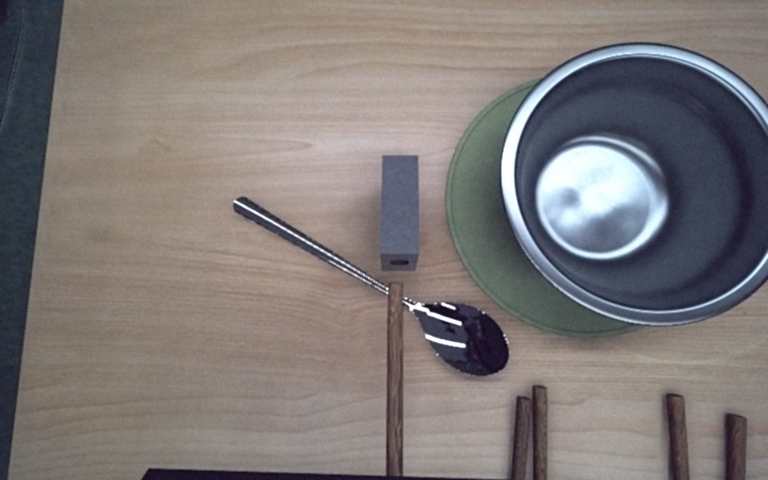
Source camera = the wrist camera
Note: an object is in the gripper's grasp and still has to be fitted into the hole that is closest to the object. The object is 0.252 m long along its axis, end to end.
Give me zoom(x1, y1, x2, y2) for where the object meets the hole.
zoom(340, 230, 450, 340)
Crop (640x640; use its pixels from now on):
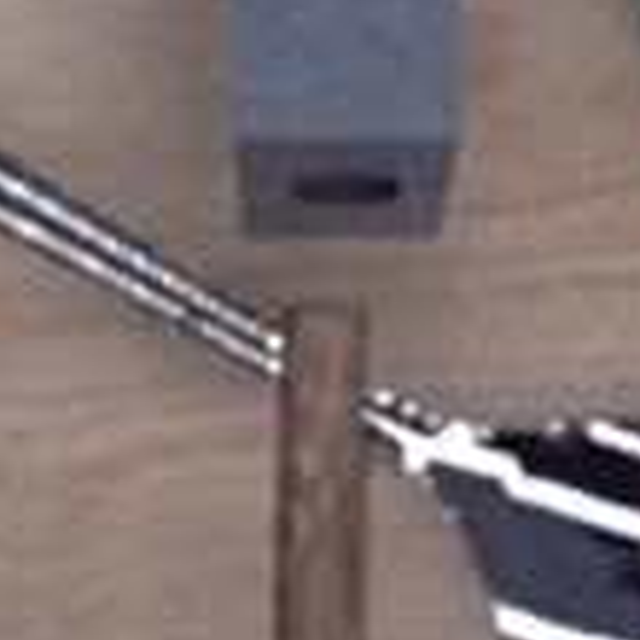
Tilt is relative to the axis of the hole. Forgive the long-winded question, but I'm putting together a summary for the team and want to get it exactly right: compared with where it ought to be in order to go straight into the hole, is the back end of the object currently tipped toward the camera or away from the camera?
Toward
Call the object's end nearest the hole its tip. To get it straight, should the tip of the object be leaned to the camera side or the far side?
Lean it 6° to the camera side.
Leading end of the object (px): (323, 312)
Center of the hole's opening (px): (345, 190)
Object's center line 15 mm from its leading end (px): (322, 491)
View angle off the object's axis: 70°
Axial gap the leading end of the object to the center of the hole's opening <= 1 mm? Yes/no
No
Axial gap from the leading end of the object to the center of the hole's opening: 10.5 mm
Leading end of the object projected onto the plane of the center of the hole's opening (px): (324, 189)
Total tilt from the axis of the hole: 6°
